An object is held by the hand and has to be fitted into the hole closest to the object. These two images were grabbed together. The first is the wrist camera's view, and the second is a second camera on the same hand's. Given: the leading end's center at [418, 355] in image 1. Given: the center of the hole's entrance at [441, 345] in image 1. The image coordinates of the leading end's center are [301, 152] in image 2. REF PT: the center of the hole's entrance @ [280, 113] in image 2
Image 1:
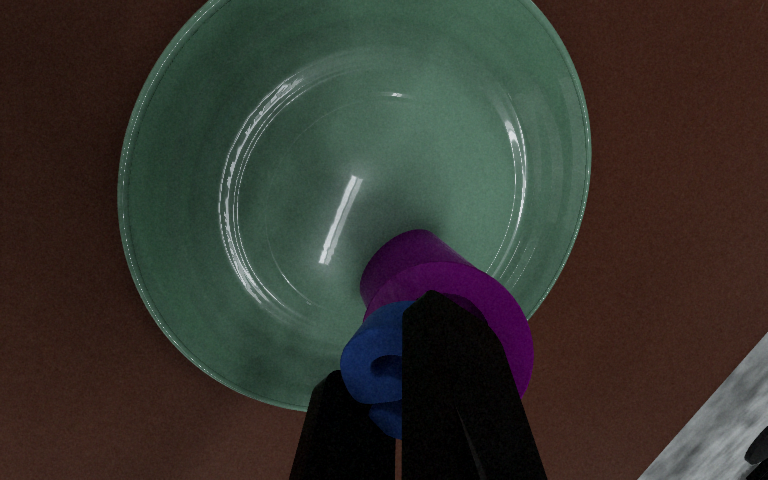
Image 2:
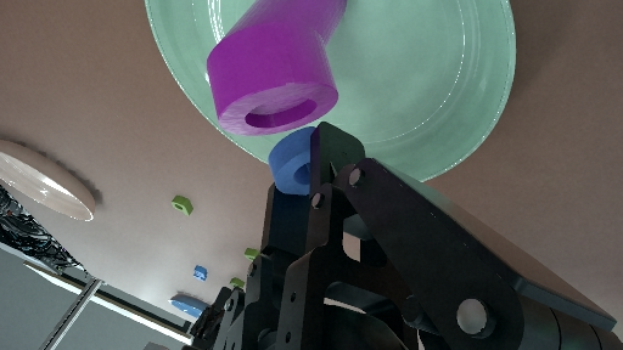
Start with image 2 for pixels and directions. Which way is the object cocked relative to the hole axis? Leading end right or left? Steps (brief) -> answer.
Leading end at [301, 152]
10 mm back along its center line: [308, 170]
If it were straight, that would be at [307, 174]
The difference has a component of 2.4 px right
At about 2.32 px/mm, that's 2.4 / 2.32 = 1.0 mm
Its rear end leans asin(1.0 / 10) = 6° that way, so its leading end points left
Final answer: Left

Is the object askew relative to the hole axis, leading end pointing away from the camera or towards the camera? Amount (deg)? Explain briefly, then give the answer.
If it were straight, the object would be seen about 76° from end-on
It's seen about 54° from end-on
Its rear end leans 76 - 54 = 22° towards the camera, so its leading end points away from the camera
Final answer: Away, 22°

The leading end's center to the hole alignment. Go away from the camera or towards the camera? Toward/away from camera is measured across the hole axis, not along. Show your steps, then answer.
Image 2: leading end at [301, 152], hole at [280, 113]
Image 1: leading end at [418, 355], hole at [441, 345]
Let g be the gap along the axis, d the offset away from image 2's camera, and s the offset to the right in image 2
s ≈ 4.9 mm
In image 2 it looks 18.8 mm out along the axis: 0.93 g + 0.36 d - 0.01 s = 18.8
In image 1 it looks 3.9 mm out along the axis: 0.25 g - 0.96 d + 0.13 s = 3.9
Solving: g = 19.6 mm, d = 1.7 mm
Final answer: Towards

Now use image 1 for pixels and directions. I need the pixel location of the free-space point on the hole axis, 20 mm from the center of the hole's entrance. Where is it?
[436, 366]

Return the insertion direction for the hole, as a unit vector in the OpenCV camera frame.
[0.24, 0.09, 0.97]

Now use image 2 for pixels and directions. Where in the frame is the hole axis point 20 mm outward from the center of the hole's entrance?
[290, 155]

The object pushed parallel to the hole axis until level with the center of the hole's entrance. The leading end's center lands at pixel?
[291, 112]

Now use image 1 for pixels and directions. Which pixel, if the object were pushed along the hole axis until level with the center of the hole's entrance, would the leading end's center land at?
[426, 337]
